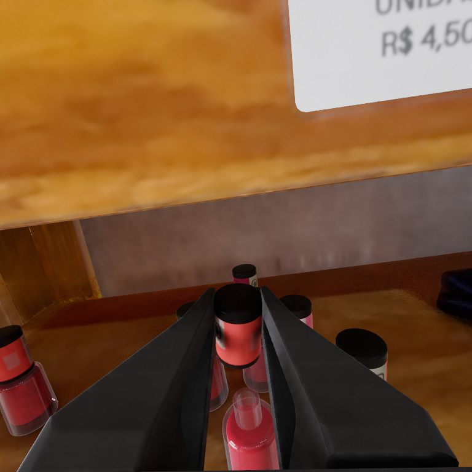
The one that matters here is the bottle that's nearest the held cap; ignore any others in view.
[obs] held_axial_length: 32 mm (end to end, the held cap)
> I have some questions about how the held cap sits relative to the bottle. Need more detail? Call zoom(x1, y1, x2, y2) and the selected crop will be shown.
zoom(170, 270, 340, 440)
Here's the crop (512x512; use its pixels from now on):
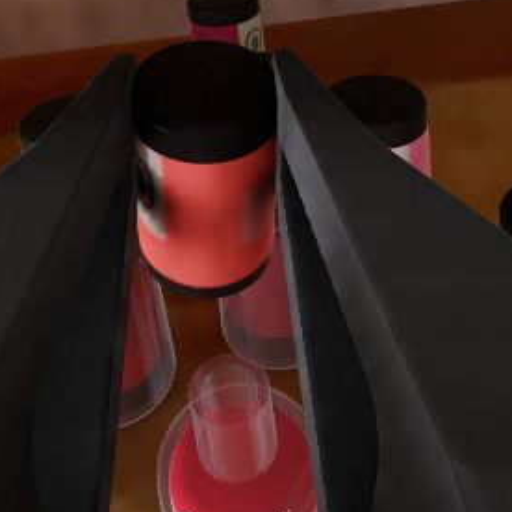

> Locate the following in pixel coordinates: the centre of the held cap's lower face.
(206, 239)

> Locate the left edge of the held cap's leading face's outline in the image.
(139, 246)

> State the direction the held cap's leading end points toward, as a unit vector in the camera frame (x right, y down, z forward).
[0.01, 0.91, 0.41]

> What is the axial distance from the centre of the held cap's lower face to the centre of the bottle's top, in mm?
21.9 mm

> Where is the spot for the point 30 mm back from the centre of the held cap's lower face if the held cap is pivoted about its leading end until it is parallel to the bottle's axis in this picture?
(180, 73)

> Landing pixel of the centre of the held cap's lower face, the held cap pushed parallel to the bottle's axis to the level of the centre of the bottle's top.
(223, 348)

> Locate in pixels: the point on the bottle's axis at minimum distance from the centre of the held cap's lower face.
(210, 273)

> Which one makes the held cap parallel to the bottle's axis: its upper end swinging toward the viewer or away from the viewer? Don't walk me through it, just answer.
Away

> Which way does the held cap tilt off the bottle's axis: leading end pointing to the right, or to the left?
Left

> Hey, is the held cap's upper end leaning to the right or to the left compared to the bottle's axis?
Right

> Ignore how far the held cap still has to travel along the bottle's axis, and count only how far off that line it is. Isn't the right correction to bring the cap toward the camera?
Yes

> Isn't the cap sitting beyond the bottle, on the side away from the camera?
Yes
